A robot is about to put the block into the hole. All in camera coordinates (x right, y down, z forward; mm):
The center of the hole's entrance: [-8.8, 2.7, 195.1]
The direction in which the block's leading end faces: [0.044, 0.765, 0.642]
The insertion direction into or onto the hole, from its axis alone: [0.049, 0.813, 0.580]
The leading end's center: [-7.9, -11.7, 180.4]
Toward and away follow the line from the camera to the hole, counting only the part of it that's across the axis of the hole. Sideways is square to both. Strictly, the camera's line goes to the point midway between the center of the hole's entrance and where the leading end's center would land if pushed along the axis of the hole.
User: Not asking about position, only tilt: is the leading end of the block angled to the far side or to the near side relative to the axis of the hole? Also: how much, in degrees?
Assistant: far side, 5°
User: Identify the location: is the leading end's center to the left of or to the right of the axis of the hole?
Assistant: right
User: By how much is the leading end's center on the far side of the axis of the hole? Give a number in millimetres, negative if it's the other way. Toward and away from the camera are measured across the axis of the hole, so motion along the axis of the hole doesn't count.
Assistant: -3.7
